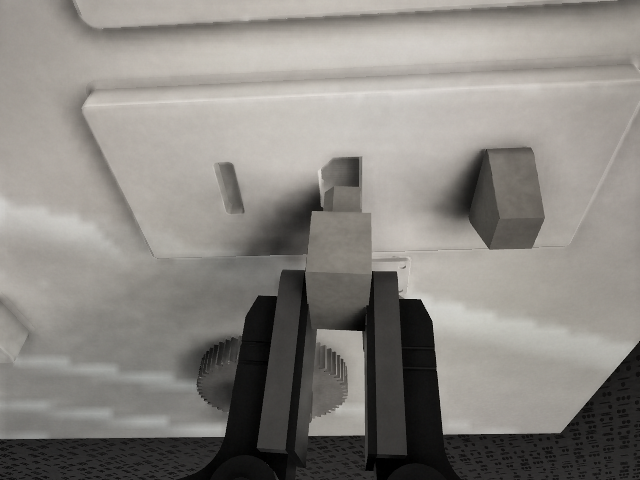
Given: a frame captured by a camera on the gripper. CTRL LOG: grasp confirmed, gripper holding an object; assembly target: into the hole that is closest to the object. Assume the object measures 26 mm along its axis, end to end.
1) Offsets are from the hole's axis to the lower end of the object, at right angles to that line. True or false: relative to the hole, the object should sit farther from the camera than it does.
False

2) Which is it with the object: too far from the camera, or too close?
Too far from the camera, 2.2 mm.

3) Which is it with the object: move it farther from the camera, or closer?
Move it closer to the camera, 2.2 mm.

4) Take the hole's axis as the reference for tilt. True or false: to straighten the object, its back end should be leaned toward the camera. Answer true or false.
true

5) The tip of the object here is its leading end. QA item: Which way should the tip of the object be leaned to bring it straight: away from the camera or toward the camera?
The tip should be leaned 2° away from the camera.

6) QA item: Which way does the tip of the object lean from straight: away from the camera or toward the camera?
The tip leans 2° toward the camera.

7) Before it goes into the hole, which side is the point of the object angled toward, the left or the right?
It's angled toward the right.

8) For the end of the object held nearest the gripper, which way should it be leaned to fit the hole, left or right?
right

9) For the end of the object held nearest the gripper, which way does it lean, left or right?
left
